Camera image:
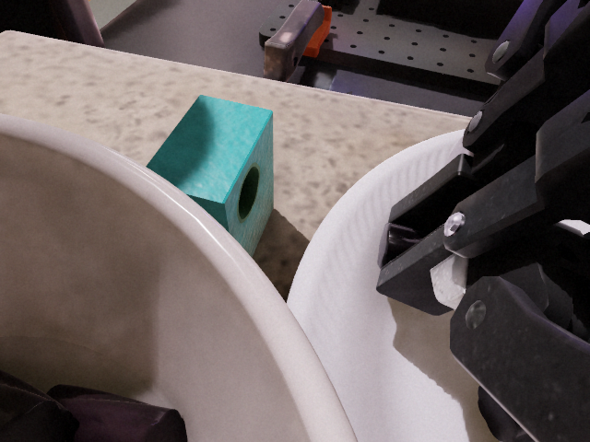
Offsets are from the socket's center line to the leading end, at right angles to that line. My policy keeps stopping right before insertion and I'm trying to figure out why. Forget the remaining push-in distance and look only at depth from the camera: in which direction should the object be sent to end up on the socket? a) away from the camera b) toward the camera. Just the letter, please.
b

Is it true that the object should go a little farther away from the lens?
No

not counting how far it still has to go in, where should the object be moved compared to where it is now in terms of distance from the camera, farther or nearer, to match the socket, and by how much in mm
nearer, 8.2 mm

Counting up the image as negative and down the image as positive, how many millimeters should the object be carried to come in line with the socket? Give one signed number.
-5.2 mm
